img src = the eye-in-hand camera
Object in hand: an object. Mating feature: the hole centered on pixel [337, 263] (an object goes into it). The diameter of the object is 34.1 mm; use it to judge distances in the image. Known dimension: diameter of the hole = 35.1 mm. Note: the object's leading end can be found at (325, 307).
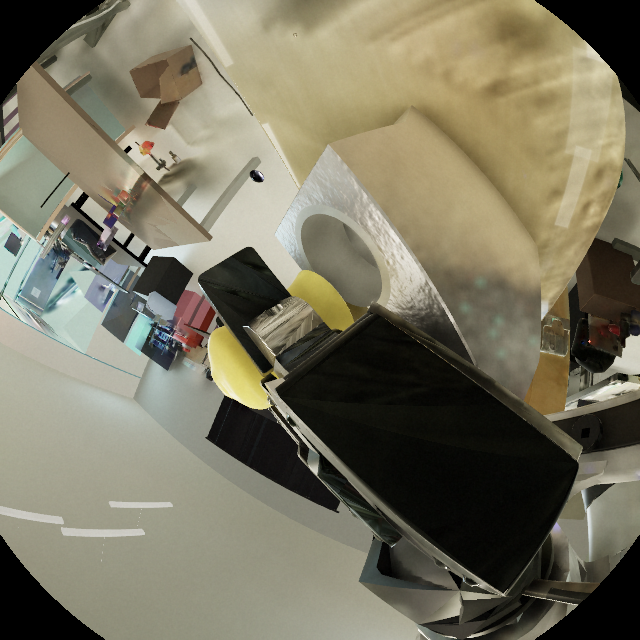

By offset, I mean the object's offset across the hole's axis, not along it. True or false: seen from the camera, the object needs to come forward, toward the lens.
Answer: True
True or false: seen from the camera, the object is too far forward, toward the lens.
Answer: False
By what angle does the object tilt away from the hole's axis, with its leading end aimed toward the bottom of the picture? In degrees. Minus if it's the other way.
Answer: 4
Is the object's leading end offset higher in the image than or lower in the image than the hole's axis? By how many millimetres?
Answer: 9.4 mm lower
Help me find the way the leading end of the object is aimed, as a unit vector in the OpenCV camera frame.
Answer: [0.75, -0.55, 0.37]
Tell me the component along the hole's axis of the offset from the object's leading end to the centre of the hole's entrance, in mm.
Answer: 4.4
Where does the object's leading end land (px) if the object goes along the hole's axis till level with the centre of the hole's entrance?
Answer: (332, 301)
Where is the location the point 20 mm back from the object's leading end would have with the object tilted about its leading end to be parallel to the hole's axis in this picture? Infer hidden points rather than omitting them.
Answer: (286, 340)
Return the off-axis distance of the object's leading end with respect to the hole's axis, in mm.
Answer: 23.3
